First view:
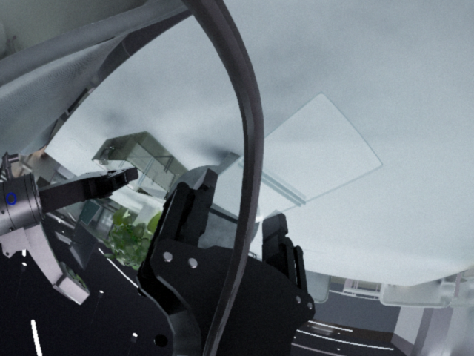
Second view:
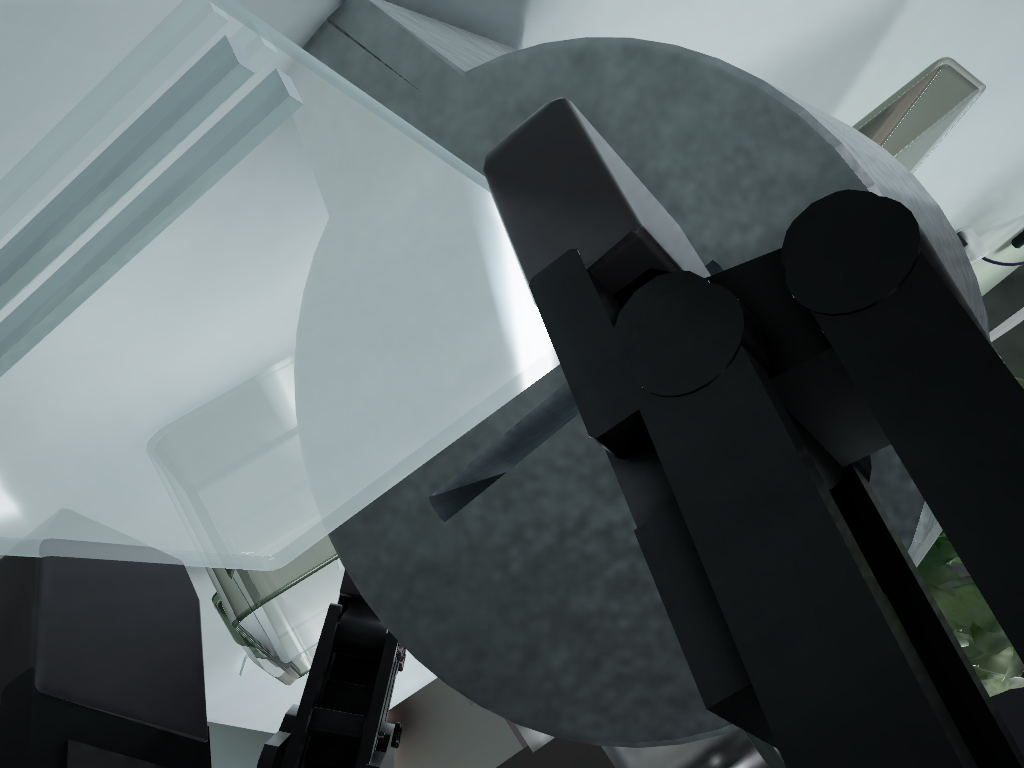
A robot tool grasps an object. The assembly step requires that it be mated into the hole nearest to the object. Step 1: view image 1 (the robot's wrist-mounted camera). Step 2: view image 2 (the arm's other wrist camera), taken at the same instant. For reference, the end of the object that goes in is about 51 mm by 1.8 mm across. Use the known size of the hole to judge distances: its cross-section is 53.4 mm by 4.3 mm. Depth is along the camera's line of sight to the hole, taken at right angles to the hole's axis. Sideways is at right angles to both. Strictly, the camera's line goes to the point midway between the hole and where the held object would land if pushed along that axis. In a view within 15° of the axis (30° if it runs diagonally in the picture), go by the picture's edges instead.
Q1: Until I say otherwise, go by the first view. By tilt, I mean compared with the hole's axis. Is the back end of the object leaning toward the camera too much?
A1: No
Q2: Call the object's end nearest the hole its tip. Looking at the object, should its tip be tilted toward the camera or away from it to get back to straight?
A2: away
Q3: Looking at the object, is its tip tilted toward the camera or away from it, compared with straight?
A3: toward
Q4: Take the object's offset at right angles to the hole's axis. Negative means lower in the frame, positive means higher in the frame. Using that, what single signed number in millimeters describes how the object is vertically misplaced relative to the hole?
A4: -3 mm
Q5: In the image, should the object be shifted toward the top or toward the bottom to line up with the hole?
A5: Toward the top
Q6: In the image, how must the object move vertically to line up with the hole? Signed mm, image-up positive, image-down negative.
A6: +3 mm
